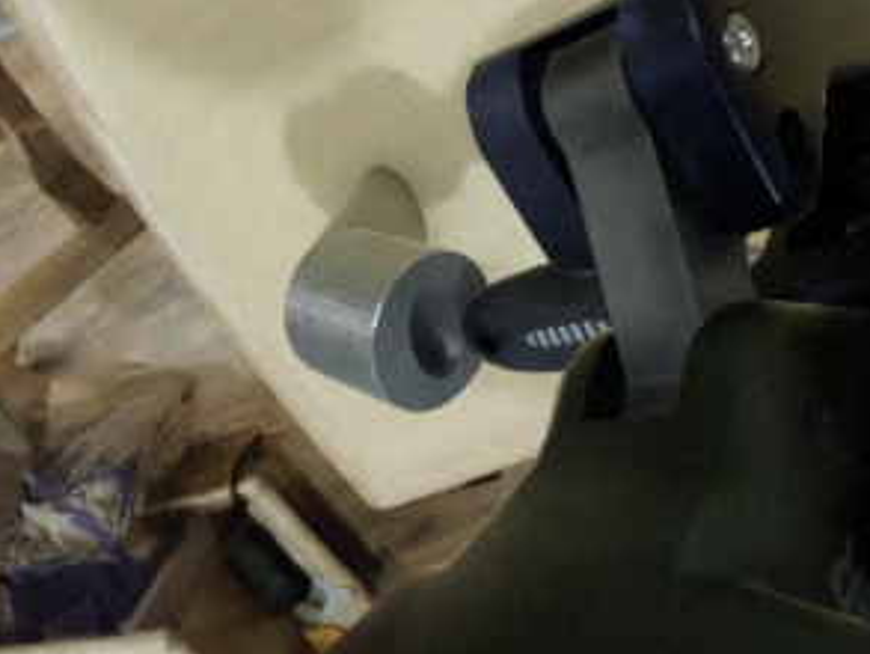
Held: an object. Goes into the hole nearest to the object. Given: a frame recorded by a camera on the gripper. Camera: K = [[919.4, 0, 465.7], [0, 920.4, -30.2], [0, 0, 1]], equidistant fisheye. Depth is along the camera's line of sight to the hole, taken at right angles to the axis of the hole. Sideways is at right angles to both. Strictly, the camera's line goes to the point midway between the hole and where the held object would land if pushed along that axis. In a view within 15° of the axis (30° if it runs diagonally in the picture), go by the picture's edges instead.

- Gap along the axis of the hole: 2.1 mm

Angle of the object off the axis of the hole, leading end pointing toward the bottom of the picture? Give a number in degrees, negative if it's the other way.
19

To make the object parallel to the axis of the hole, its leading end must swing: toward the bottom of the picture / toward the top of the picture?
Up
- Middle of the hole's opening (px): (436, 333)
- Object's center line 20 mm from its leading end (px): (520, 326)
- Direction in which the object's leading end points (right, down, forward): [-0.69, 0.39, 0.60]

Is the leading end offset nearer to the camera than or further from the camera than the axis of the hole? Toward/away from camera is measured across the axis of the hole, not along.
Further

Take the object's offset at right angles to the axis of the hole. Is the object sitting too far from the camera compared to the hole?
Yes
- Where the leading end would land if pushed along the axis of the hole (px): (460, 334)
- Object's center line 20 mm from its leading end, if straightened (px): (522, 353)
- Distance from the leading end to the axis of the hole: 9.4 mm
